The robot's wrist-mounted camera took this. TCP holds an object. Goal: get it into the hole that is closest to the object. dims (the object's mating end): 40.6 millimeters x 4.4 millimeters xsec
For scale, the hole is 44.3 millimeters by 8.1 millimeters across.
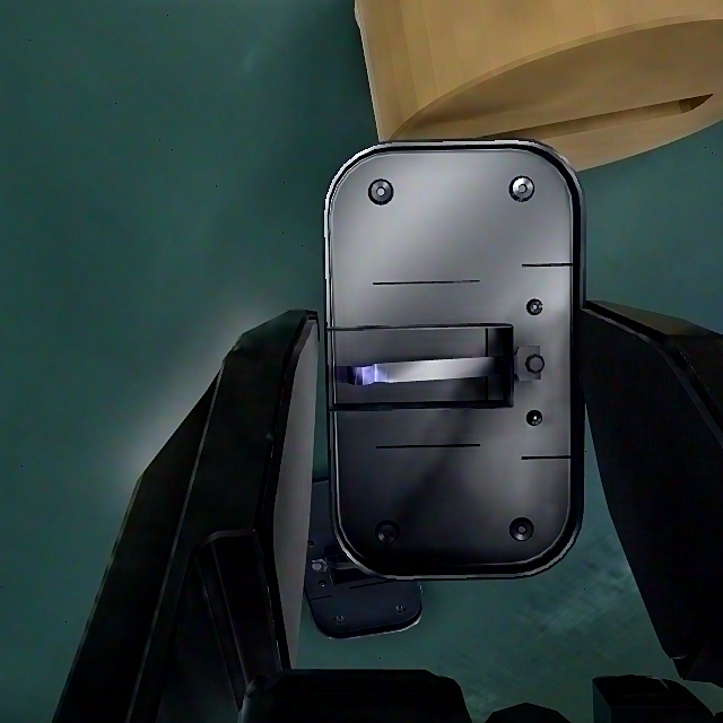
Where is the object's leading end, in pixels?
(451, 141)

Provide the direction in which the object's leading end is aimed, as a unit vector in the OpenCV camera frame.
[-0.02, -1.00, -0.09]

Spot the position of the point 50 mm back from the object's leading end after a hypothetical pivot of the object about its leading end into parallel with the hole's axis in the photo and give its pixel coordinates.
(506, 461)

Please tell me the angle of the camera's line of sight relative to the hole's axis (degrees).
74 degrees

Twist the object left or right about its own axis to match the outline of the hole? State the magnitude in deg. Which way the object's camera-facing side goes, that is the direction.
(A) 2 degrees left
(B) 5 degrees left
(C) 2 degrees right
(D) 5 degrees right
A

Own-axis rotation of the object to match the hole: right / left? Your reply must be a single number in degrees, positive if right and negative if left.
-2

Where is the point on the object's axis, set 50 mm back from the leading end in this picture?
(454, 459)

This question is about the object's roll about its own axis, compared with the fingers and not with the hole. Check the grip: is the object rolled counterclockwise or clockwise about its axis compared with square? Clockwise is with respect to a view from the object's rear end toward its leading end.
Clockwise

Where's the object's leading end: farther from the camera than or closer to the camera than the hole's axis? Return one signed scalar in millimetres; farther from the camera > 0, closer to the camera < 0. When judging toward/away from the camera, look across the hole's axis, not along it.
-21.1

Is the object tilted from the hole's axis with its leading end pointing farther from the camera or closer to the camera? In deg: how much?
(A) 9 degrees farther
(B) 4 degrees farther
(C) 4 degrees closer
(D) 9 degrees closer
C

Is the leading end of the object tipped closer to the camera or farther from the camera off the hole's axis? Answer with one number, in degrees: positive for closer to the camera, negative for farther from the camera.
4

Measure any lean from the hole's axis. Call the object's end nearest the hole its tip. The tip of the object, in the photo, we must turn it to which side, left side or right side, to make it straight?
left

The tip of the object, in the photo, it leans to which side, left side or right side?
right

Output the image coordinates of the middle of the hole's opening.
(577, 126)

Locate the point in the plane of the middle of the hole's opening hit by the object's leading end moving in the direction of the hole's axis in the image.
(447, 118)
